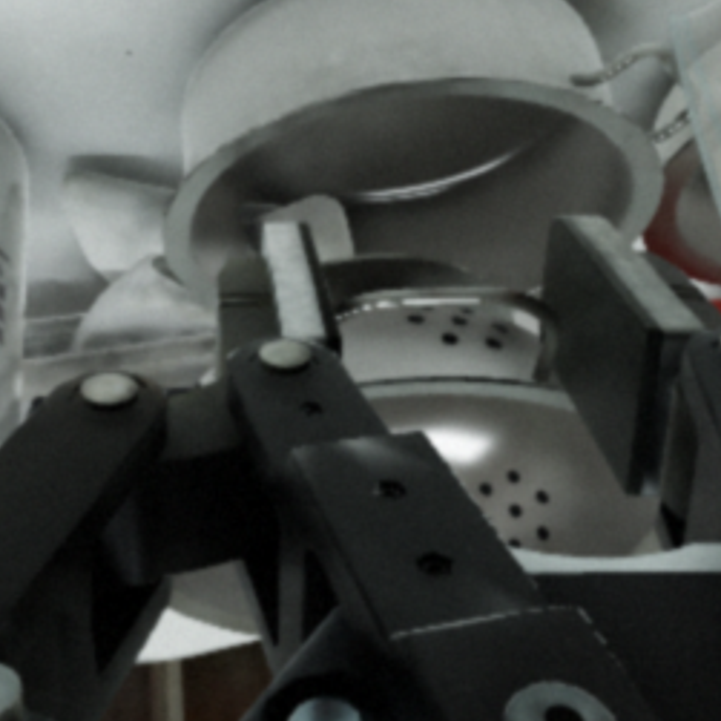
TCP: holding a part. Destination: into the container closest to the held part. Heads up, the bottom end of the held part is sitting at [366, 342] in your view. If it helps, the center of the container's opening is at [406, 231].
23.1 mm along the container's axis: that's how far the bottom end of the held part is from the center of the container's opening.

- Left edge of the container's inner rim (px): [190, 261]
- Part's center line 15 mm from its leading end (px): [376, 409]
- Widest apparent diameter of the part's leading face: 290 px
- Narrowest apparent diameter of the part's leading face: 160 px
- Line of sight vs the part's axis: 57°
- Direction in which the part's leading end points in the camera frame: [0.00, -0.75, 0.66]
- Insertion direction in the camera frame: [-0.03, -0.84, 0.55]
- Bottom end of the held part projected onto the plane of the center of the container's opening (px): [353, 240]

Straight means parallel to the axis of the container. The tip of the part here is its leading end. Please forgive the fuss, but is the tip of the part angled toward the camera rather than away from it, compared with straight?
No

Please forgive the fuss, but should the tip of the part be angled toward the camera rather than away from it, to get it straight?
Yes
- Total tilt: 9°
